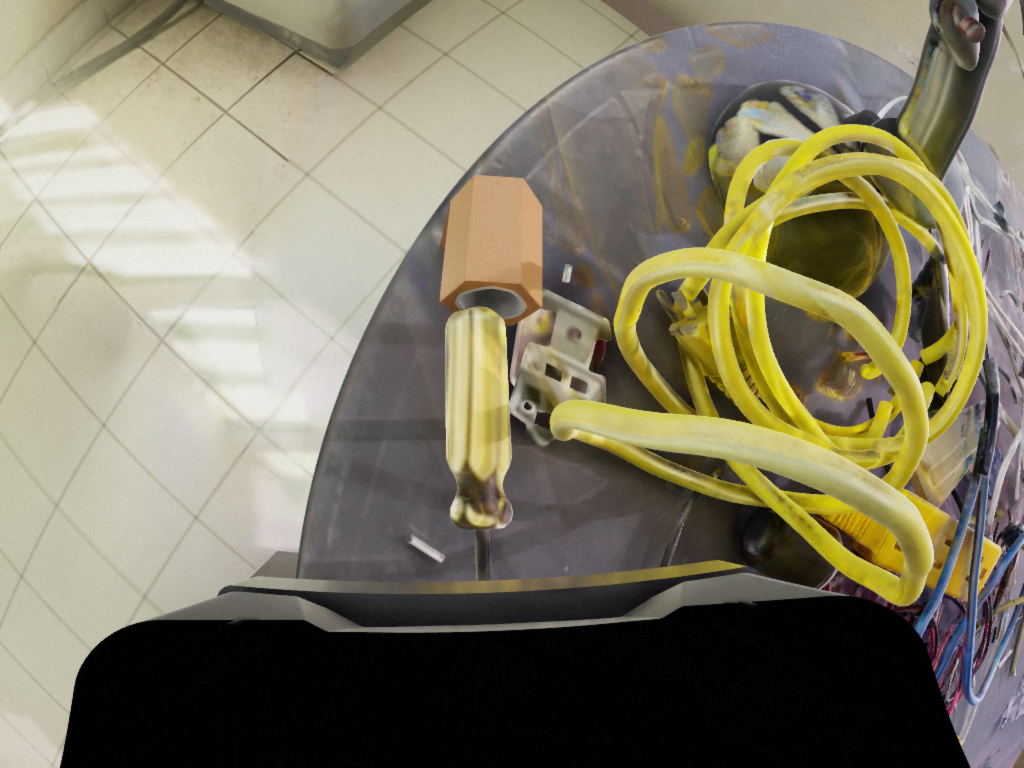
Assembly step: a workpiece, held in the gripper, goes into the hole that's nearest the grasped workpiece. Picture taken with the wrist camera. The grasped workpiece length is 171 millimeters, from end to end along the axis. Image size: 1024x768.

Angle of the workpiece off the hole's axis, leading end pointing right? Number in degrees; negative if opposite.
-4
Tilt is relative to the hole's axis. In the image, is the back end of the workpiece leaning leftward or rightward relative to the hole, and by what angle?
Rightward, 4°
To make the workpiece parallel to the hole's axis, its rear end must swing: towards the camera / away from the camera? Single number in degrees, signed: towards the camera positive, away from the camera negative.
1
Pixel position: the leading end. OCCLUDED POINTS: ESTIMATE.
[475, 312]
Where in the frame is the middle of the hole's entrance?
[490, 304]
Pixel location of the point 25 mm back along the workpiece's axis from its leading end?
[477, 389]
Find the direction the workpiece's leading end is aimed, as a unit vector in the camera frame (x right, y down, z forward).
[-0.05, -0.95, 0.32]
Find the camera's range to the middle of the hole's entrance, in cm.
16.2 cm
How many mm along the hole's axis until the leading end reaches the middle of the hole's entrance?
3.0 mm
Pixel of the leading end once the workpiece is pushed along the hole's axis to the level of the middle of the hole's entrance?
[475, 304]
